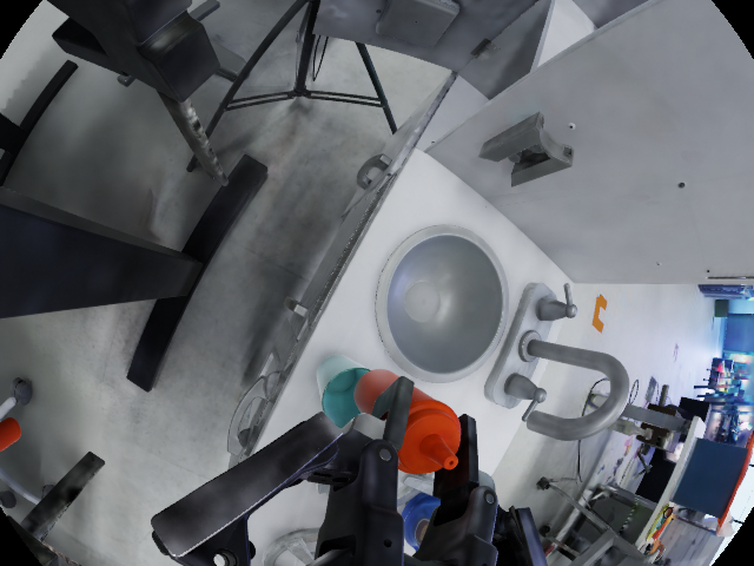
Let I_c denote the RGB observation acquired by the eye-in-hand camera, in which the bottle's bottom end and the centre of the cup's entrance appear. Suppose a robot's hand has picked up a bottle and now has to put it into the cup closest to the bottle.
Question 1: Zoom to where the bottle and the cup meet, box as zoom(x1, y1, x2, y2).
zoom(300, 320, 530, 550)
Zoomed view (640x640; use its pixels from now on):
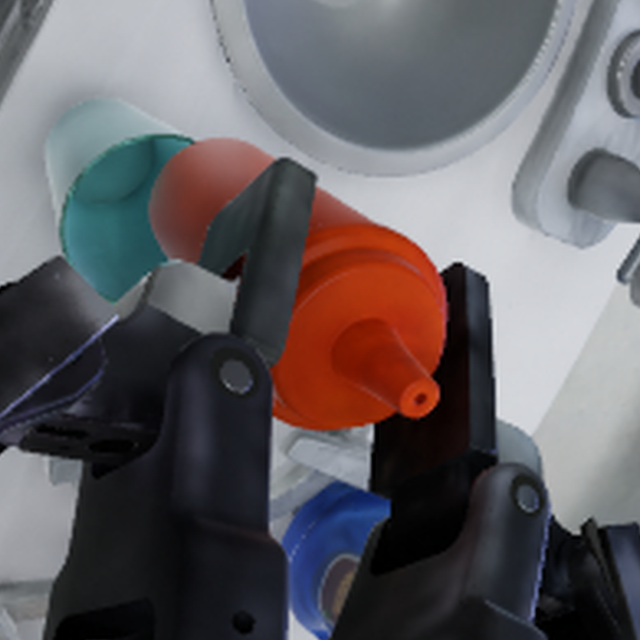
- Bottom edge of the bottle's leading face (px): (219, 271)
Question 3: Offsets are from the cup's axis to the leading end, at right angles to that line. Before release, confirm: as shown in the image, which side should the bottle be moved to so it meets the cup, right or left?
Left
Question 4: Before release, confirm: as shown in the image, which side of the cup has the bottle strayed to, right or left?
Right
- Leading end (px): (218, 205)
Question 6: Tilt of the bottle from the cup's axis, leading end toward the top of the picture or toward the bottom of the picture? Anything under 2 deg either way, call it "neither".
Down
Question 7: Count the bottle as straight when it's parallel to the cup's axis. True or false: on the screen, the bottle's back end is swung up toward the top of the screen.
True
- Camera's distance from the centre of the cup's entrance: 21.7 cm
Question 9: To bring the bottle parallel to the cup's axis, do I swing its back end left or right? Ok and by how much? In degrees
6 deg right
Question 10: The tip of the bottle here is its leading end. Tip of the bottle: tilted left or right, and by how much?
Right by 6°
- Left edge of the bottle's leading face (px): (147, 210)
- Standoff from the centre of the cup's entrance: 7.9 mm
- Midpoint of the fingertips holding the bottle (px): (353, 249)
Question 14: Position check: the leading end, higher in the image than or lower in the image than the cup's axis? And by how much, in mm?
6.7 mm higher
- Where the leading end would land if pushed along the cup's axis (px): (207, 194)
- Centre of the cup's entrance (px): (155, 225)
